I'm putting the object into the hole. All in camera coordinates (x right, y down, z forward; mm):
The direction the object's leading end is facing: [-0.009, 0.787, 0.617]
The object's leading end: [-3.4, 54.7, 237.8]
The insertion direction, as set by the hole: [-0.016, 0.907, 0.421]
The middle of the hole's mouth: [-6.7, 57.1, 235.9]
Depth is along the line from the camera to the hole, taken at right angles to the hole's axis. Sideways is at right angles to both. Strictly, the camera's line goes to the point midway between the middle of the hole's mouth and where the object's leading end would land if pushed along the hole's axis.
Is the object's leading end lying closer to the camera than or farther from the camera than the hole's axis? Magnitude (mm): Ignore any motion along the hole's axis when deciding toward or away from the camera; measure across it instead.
2.7 mm farther
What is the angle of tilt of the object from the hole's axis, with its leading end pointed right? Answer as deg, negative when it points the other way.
1
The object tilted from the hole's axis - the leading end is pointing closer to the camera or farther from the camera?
farther
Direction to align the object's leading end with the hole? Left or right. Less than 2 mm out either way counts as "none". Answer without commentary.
left
